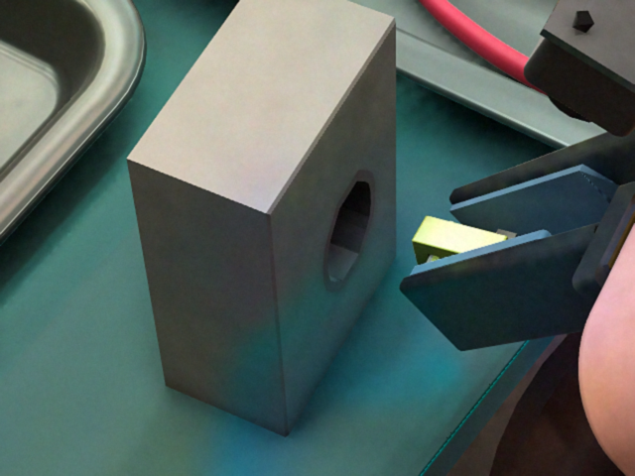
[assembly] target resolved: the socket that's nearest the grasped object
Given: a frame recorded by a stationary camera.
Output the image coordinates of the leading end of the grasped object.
[426, 263]
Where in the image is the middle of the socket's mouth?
[349, 231]
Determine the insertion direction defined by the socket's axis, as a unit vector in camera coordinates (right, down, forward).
[-0.89, -0.35, 0.29]
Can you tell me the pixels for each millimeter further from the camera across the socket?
1.2
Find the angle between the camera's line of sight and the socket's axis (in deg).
74°
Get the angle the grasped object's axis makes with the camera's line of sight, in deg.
68°
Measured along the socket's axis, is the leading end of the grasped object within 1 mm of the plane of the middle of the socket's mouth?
no
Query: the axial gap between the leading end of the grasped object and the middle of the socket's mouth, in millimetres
22.2 mm
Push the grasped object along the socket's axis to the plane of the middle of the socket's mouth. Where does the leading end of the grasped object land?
[340, 229]
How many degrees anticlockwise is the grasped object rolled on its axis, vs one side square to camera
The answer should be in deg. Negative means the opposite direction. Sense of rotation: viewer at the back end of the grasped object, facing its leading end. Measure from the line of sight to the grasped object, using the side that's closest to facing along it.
-35
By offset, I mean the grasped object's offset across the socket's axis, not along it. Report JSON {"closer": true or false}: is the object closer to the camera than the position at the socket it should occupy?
{"closer": true}
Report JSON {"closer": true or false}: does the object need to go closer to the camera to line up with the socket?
{"closer": false}
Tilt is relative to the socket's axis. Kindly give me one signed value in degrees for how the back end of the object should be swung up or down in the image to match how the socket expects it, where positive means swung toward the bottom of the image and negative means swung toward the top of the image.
+6°
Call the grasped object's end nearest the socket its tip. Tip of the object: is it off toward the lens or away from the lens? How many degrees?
Away from the lens, 8°
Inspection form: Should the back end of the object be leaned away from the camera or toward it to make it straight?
The back end should be leaned 8° away from the camera.
